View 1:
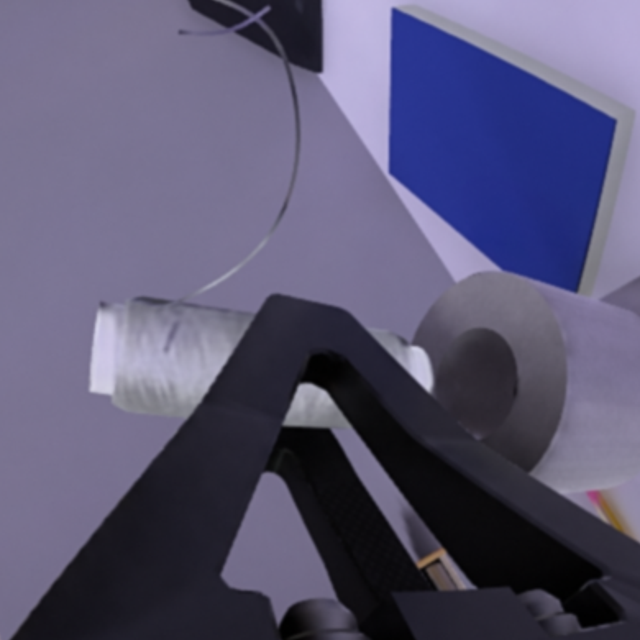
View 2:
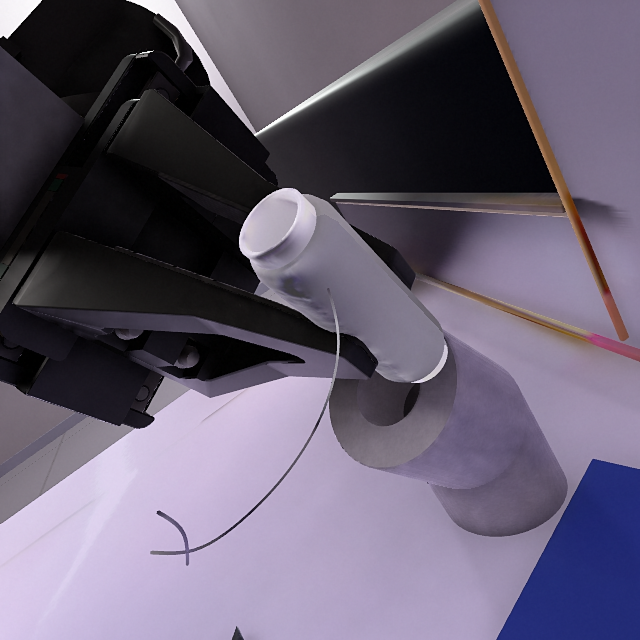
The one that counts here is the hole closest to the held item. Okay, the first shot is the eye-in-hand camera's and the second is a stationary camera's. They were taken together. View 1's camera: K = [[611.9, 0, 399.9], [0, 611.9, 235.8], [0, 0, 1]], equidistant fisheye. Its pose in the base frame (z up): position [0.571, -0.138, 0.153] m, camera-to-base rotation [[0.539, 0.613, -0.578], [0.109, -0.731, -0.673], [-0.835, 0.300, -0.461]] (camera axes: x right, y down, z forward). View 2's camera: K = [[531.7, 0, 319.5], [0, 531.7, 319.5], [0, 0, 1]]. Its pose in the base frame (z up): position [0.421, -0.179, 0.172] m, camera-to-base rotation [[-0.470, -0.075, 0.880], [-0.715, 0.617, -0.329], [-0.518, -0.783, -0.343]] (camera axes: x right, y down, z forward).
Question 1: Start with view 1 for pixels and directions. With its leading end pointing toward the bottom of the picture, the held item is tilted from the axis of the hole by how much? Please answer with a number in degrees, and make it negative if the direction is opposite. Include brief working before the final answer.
Leading end at (412, 383)
50 mm back along its center line: (141, 355)
If it were straight, that would be at (152, 340)
The difference has a component of 17.8 px toward the bottom of the picture
At about 6.49 px/mm, that's 17.8 / 6.49 = 2.7 mm
Its tail end leans asin(2.7 / 50) = 3° that way, so its leading end points toward the top of the picture
Answer: -3
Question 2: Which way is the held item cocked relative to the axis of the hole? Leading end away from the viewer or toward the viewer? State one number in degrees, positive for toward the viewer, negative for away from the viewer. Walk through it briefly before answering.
If it were straight, the held item would be seen about 51° from end-on
It's seen about 59° from end-on
Its tail end leans 59 - 51 = 8° away from the viewer, so its leading end points toward the viewer
Answer: 8
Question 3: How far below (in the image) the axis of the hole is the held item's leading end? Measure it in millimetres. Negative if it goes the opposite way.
1.5
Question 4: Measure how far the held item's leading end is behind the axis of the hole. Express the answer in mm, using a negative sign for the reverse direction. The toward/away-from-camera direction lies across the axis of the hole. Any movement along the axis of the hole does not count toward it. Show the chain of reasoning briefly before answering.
View 1: leading end at (412, 383), hole at (474, 383)
View 2: leading end at (420, 356), hole at (387, 387)
Let g be the gap along the axis, d the offset away from view 1's camera, and s the offset downward in view 1
s ≈ 1.5 mm
In view 1 it looks 11.5 mm out along the axis: 0.71 g + 0.71 d - 0.01 s = 11.5
In view 2 it looks -4.4 mm out along the axis: 0.63 g - 0.55 d + 0.55 s = -4.4
Solving: g = 3.1 mm, d = 13.1 mm
Answer: 13.1
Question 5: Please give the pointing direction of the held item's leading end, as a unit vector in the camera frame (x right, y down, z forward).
[0.86, 0.18, 0.48]
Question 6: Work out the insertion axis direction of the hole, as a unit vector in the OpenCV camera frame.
[0.78, 0.25, 0.58]
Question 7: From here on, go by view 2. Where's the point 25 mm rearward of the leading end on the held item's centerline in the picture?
(368, 309)
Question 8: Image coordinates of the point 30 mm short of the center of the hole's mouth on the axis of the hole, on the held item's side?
(307, 353)
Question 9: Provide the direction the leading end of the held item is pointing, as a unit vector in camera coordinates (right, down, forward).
[0.57, 0.45, 0.69]
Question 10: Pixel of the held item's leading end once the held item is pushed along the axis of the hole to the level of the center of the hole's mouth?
(427, 359)
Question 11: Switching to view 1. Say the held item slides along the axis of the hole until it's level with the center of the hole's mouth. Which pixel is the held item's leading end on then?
(424, 385)
